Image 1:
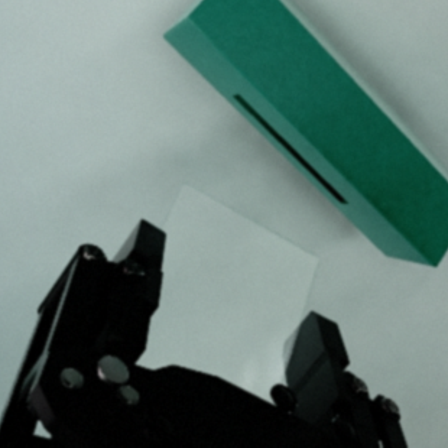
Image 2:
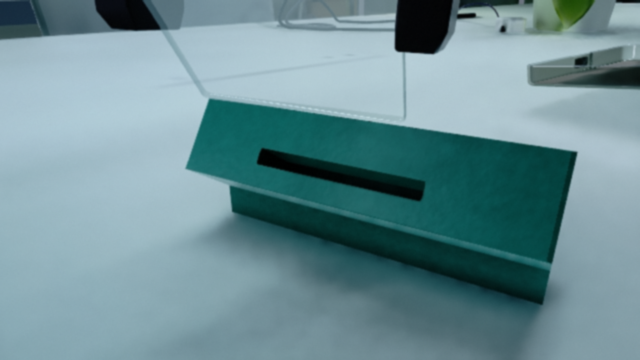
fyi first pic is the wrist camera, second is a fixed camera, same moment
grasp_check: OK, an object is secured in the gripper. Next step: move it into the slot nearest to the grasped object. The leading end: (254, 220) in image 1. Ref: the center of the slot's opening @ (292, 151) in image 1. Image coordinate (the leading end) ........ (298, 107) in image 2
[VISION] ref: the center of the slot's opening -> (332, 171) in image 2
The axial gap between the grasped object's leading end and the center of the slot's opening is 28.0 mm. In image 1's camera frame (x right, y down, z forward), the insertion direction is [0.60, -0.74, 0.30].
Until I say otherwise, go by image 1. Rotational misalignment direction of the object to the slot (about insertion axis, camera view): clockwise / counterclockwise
counterclockwise

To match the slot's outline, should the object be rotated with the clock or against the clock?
with

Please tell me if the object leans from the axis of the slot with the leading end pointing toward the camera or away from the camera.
Away

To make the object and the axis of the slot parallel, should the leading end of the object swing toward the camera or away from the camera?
Toward

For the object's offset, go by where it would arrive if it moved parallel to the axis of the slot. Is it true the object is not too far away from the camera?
Yes

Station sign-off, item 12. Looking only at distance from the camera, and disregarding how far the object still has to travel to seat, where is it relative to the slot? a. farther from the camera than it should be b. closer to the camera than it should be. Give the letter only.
b

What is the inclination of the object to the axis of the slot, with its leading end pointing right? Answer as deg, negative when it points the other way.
-15

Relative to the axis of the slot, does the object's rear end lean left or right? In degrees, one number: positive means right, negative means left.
15
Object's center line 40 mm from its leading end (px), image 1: (206, 346)
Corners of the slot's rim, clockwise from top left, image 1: (232, 95), (238, 94), (349, 204), (341, 203)
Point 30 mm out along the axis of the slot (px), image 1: (237, 221)
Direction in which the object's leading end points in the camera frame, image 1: [0.33, -0.79, 0.51]
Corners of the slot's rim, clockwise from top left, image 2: (261, 147), (426, 181), (421, 201), (256, 163)
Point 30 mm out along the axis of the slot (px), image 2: (280, 139)
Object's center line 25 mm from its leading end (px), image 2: (270, 26)
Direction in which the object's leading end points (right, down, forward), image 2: [0.18, 0.47, 0.86]
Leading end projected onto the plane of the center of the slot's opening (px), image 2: (344, 144)
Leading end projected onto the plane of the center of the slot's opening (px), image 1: (306, 152)

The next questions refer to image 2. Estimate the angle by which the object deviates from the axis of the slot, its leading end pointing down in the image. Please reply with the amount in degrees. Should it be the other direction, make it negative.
13
